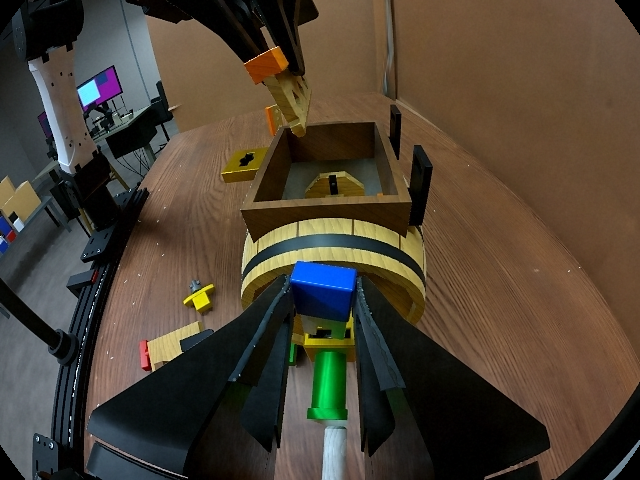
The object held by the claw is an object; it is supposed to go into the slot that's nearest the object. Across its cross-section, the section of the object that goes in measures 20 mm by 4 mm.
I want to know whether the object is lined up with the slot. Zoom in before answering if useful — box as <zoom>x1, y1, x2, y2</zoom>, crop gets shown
<zoom>240, 240, 380, 380</zoom>
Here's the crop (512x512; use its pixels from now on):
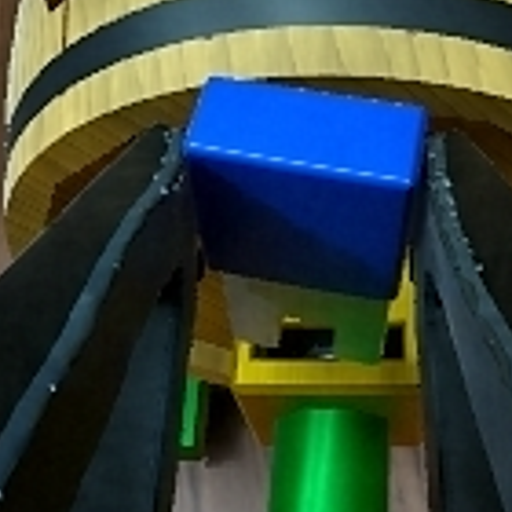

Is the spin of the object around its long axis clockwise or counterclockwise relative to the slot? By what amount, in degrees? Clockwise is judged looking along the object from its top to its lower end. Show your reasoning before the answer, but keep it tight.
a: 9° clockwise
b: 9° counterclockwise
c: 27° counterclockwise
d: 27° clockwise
Across its lower end, its midline runs from (241, 335) to (377, 359)
Matched to the slot, that would run from (239, 344) to (378, 350)
So it's rolled about 9° clockwise
=> a

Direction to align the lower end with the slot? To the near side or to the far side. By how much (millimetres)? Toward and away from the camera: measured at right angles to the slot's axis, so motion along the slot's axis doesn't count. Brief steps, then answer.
Lower end at (308, 348), slot at (328, 340)
Gap along the axis ≈ 5.8 mm
Pushed straight in, it lands at (312, 363)
Its miss has a component of 19.0 px to the near side
Scale that way ≈ 6.31 px/mm
Offset = 19.0 / 6.31 = 3.0 mm
=> 3.0 mm to the far side

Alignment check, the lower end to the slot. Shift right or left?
Right

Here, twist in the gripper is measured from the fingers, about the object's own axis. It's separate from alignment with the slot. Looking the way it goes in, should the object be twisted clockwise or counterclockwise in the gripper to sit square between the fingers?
It should be twisted counterclockwise in the gripper.
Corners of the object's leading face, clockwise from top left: (243, 325), (379, 350), (375, 369), (238, 344)
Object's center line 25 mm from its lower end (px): (308, 260)
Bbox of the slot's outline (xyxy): [253, 323, 403, 357]
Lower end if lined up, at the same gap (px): (325, 324)
